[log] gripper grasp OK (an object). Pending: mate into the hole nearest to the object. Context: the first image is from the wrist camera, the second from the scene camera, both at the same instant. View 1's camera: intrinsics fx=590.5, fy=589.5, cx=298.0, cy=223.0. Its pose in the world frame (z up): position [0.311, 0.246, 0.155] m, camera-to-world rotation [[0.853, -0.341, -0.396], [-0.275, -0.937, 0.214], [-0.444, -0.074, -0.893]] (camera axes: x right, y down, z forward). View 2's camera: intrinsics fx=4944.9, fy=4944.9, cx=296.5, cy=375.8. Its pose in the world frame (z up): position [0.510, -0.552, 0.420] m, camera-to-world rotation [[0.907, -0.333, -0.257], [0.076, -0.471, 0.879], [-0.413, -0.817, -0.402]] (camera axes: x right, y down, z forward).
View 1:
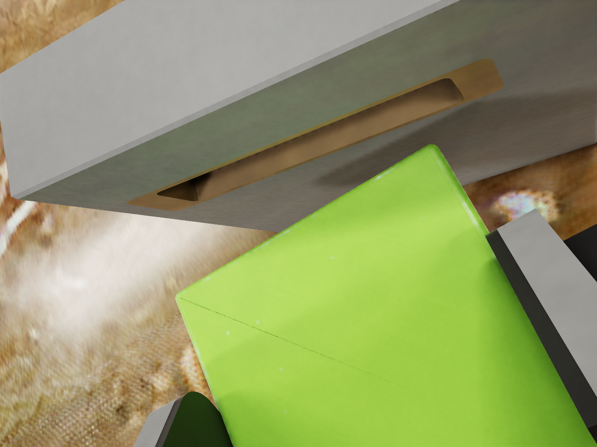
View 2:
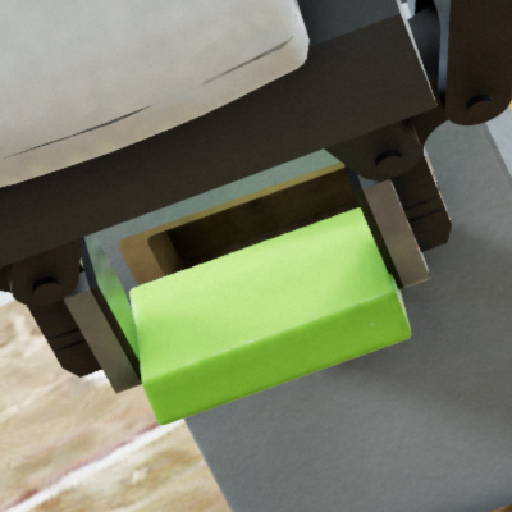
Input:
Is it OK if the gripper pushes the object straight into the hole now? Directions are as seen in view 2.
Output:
Not yet. Swing the object's back end 9 degrees left and 11 degrees away from the camera, pivoting on its leading end. Roll it 5 degrees counterclockwise, as seen from its back end. Shift the object 1 mm right and 4 mm toward the camera. Then push it straight in.
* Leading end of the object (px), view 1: (304, 227)
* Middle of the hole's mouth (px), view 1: (301, 149)
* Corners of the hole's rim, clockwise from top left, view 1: (153, 194), (448, 76), (466, 99), (196, 201)
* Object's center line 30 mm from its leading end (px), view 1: (388, 405)
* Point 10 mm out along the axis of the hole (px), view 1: (316, 209)
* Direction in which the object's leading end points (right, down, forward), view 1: [-0.40, -0.86, 0.32]
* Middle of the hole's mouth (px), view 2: (279, 221)
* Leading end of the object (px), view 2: (258, 267)
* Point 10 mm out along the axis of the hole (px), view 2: (272, 246)
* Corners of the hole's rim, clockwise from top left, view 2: (144, 237), (388, 151), (414, 205), (171, 290)
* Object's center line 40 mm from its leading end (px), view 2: (271, 344)
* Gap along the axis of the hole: 12 mm
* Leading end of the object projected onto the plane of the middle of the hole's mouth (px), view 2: (266, 238)
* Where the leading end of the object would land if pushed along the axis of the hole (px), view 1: (288, 159)

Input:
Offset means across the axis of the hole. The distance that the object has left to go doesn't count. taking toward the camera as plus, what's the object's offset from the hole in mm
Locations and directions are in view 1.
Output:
-4 mm
